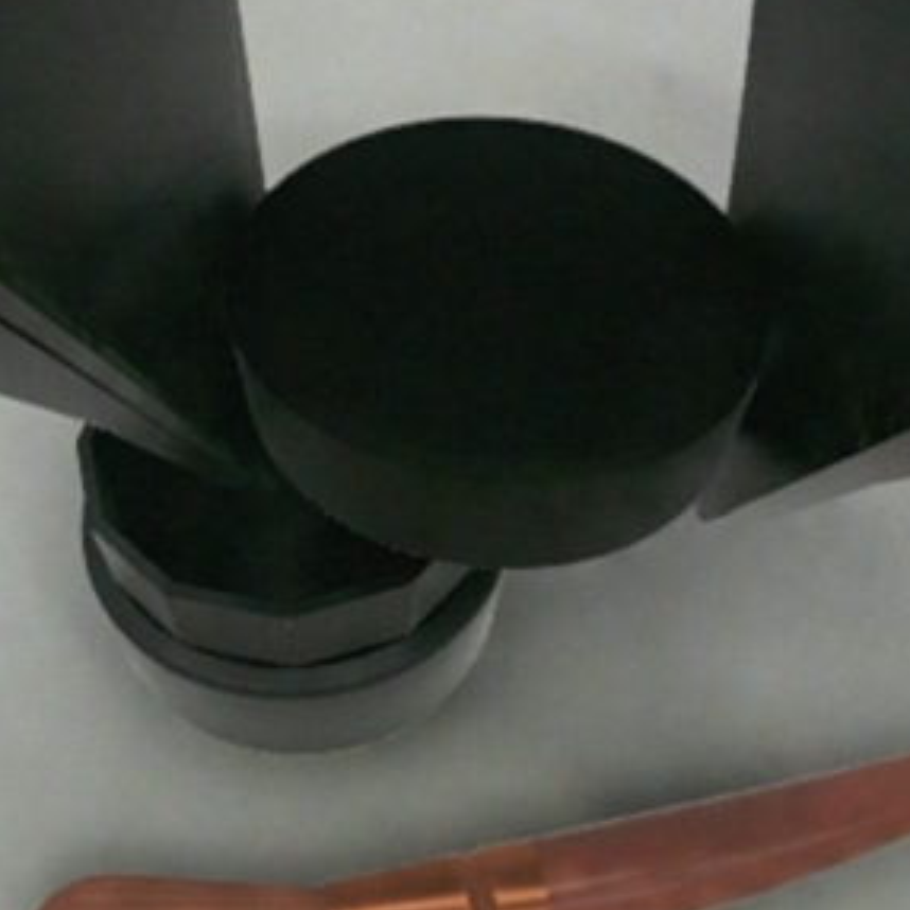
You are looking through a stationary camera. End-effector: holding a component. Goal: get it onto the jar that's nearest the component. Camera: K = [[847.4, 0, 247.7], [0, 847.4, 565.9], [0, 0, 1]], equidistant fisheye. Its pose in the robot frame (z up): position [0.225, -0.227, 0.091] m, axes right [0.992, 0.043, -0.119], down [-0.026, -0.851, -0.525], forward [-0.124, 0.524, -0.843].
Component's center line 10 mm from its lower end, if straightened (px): [504, 274]
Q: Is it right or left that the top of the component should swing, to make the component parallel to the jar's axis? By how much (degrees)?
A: 3 degrees right
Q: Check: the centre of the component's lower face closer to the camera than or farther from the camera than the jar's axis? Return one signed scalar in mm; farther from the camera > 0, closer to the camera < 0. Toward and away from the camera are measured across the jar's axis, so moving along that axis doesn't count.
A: +6
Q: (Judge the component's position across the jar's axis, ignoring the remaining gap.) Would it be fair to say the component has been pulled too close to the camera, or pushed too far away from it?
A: pushed
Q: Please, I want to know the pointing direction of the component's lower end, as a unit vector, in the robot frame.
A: [0.06, 0.02, -1.00]
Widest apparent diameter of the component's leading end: 488 px
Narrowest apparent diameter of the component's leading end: 359 px
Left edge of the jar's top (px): [80, 427]
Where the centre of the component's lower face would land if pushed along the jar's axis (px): [489, 386]
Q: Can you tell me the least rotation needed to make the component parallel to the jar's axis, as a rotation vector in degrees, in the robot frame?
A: [-1, 3, 0]
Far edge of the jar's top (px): [301, 288]
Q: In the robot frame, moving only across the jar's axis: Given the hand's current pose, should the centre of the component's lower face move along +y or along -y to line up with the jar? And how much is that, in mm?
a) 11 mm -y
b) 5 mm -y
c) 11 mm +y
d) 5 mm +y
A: b
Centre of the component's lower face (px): [493, 356]
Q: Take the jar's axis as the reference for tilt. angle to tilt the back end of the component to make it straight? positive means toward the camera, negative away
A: -2°
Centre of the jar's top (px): [285, 427]
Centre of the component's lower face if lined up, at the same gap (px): [281, 397]
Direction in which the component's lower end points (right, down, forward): [0.18, 0.50, 0.85]
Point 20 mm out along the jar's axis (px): [263, 261]
